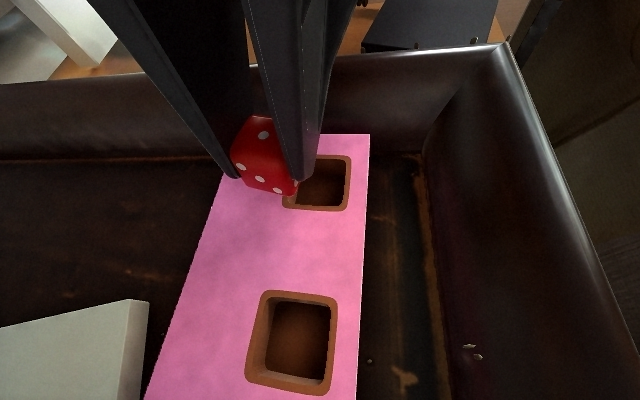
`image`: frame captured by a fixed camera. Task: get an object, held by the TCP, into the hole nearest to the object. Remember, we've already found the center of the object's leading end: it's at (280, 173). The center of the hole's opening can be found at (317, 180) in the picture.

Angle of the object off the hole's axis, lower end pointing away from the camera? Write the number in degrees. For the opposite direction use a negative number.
-2.6

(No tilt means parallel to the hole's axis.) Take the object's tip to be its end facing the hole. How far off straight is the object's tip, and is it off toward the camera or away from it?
2.6°, toward the camera

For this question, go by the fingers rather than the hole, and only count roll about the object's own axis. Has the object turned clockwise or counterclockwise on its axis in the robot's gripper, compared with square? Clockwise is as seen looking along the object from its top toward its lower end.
clockwise

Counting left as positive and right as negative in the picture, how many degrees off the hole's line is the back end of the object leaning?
-1.9°

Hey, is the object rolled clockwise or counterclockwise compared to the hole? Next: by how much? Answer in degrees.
clockwise, 11.4°

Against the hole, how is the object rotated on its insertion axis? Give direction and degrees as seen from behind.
Clockwise 11.4°

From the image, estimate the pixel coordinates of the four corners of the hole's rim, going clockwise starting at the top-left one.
(295, 158), (347, 159), (342, 207), (285, 204)

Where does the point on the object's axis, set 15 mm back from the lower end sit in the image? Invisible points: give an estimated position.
(263, 135)

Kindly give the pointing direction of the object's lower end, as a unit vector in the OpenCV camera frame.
[0.12, 0.51, 0.85]

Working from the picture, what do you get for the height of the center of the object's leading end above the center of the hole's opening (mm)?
10.0 mm

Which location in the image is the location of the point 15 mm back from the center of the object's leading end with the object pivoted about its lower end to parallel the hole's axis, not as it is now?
(261, 137)

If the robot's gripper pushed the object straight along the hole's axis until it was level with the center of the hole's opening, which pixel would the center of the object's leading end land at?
(288, 191)

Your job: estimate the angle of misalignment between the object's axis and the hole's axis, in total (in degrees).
3.2°
